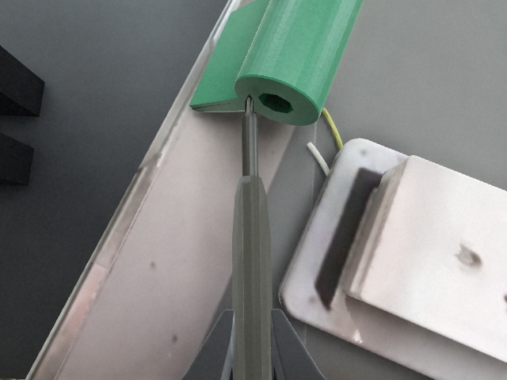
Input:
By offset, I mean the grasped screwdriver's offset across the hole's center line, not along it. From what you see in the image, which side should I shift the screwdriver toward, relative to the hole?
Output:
The right

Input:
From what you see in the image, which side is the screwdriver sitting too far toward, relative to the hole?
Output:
The left

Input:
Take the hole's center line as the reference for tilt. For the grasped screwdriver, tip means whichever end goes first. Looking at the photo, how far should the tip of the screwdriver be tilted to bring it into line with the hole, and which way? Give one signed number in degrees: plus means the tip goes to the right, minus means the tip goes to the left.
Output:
22°
